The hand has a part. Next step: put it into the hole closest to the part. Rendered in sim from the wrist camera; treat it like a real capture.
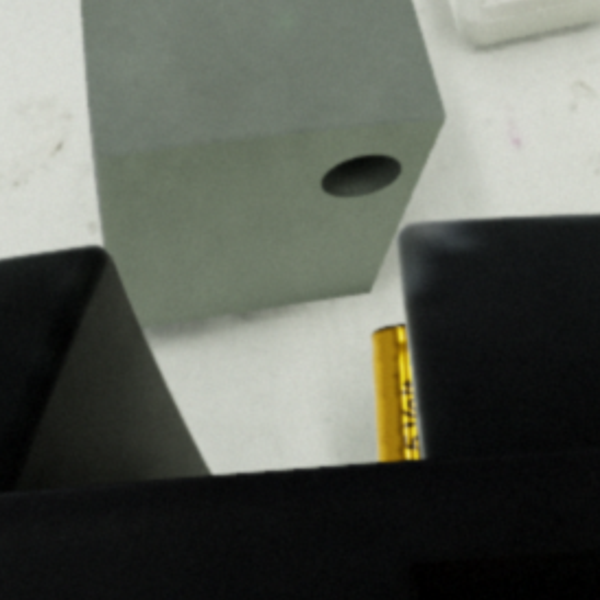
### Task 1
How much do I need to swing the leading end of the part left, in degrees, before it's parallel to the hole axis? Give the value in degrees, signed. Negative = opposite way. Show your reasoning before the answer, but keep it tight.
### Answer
Leading end at (404, 331)
10 mm back along its center line: (407, 395)
If it were straight, that would be at (419, 392)
The difference has a component of 12.6 px left
At about 6.67 px/mm, that's 12.6 / 6.67 = 1.9 mm
Its rear end leans asin(1.9 / 10) = 11° that way, so its leading end points right
So: +11
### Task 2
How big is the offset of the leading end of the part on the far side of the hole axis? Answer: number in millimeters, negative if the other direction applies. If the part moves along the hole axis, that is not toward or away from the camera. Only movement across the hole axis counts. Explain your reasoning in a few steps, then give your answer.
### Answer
Leading end at (404, 331), hole at (361, 176)
Gap along the axis ≈ 26.3 mm
Pushed straight in, it lands at (366, 182)
Its miss has a component of 7.2 px farther from the camera
Scale that way ≈ 2.93 px/mm
Offset = 7.2 / 2.93 = 2.5 mm
So: +2.5
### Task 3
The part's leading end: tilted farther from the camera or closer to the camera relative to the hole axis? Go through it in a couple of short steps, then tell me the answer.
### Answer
If it were straight, the part would be seen about 70° from end-on
It's seen about 76° from end-on
Its rear end leans 76 - 70 = 6° farther from the camera, so its leading end points closer to the camera
So: closer
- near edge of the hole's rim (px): (356, 157)
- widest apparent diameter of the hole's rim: 82 px
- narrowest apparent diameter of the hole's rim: 39 px
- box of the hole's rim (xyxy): [321, 154, 401, 197]
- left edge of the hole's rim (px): (321, 187)
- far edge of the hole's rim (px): (365, 194)
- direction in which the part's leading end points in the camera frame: [-0.07, -0.99, 0.11]
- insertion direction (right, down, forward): [-0.26, -0.95, 0.19]
